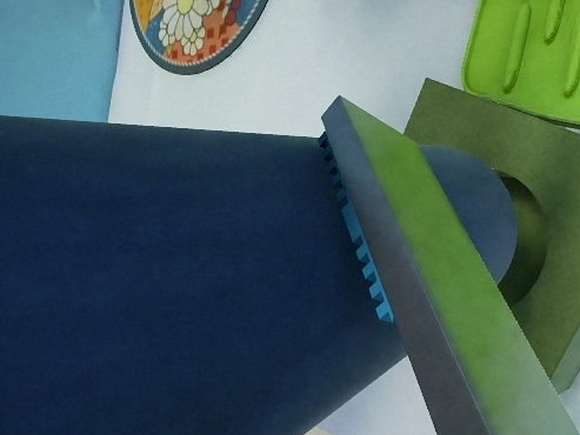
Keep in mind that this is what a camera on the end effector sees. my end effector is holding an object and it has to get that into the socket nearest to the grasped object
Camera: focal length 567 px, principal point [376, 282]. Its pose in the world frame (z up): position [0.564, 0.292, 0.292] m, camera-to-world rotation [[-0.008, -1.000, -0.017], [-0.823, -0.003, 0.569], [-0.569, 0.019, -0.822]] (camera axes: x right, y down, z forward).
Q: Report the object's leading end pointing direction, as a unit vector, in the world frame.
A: [0.17, 0.14, -0.98]

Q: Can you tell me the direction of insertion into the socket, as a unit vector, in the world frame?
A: [0.00, 0.00, -1.00]

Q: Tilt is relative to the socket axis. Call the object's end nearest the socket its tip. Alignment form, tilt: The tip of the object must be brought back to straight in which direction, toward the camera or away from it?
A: The tip must be brought back 9.2° toward the camera.

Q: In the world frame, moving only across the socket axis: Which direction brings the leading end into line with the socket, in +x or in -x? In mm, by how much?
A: -x, 3.7 mm

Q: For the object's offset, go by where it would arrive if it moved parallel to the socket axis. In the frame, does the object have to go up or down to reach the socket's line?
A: It has to go down in the frame.

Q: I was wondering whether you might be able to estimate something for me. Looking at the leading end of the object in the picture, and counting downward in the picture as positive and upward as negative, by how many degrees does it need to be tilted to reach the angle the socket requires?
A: +8.5°

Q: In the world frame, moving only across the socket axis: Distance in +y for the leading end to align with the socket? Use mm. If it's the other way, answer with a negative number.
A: +0.3

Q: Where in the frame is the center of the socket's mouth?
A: [473, 242]

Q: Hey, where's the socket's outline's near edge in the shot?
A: [547, 250]

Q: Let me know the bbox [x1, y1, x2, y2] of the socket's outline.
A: [410, 168, 547, 316]

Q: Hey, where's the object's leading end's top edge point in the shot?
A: [442, 147]

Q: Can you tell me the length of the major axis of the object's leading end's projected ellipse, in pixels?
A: 161 px

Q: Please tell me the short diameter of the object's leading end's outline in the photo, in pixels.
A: 151 px

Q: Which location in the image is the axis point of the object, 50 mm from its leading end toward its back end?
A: [381, 246]

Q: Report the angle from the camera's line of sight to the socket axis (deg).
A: 25.0°

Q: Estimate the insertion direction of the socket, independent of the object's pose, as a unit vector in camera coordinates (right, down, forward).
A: [0.57, -0.02, 0.82]

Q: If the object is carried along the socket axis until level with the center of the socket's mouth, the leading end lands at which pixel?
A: [474, 234]

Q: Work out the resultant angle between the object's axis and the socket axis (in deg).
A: 12.5°
